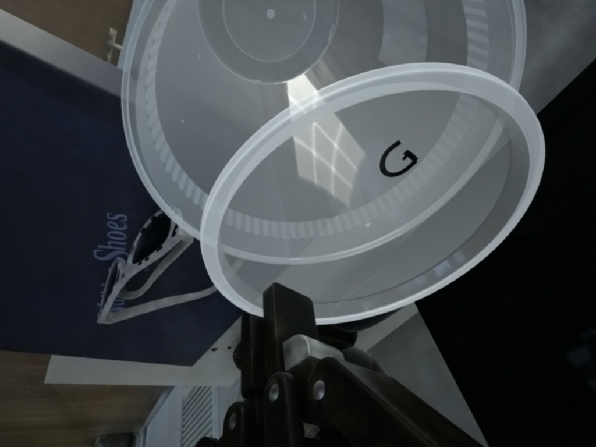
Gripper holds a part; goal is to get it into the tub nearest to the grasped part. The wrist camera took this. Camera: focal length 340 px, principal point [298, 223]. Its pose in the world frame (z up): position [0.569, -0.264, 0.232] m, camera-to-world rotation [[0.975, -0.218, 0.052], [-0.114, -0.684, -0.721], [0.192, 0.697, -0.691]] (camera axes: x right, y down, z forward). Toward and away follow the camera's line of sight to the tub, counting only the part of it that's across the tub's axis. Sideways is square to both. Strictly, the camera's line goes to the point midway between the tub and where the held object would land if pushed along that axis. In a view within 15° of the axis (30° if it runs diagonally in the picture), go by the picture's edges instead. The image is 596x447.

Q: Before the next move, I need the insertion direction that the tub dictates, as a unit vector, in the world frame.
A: [0.00, 0.00, -1.00]
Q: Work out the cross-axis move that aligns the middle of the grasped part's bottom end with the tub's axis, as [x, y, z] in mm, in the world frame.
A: [-9.8, 32.1, 0.0]
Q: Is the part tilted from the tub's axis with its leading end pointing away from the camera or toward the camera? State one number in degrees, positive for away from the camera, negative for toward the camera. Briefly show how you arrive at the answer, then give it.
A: Leading end at [367, 224]
10 mm back along its center line: [377, 245]
If it were straight, that would be at [377, 244]
The difference has a component of 0.5 px away from the camera
At about 1.73 px/mm, that's 0.5 / 1.73 = 0.3 mm
Its rear end leans asin(0.3 / 10) = 2° that way, so its leading end points toward the camera
=> -2
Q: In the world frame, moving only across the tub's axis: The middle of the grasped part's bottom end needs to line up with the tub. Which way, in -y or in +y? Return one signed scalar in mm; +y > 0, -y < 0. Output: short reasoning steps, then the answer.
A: Move right ≈ 1.1 mm, along [0.95, 0.32, 0.00]
Move away from the camera ≈ -33.5 mm, along [0.32, -0.95, 0.00]
y: 1.1 × 0.32 + -33.5 × -0.95 = 32.2 mm
=> 32.2
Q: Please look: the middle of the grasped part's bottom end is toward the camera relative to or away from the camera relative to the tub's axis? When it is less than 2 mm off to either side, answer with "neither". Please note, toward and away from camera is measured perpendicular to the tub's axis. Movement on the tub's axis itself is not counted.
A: Away
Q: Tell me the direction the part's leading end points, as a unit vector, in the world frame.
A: [-0.01, 0.03, -1.00]
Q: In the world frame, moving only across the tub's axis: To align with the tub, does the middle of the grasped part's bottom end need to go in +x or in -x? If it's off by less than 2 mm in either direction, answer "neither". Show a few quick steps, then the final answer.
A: Move right ≈ 1.1 mm, along [0.95, 0.32, 0.00]
Move away from the camera ≈ -33.5 mm, along [0.32, -0.95, 0.00]
x: 1.1 × 0.95 + -33.5 × 0.32 = -9.7 mm
=> -x
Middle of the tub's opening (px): [332, 143]
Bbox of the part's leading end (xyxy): [220, 80, 511, 303]
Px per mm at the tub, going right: 3.3
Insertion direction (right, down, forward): [-0.19, -0.70, 0.69]
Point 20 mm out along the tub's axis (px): [351, 183]
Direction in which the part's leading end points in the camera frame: [-0.20, -0.71, 0.67]
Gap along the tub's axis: 7.3 mm
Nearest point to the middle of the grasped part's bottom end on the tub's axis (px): [338, 156]
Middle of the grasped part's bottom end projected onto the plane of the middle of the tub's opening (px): [360, 210]
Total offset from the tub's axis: 33.5 mm
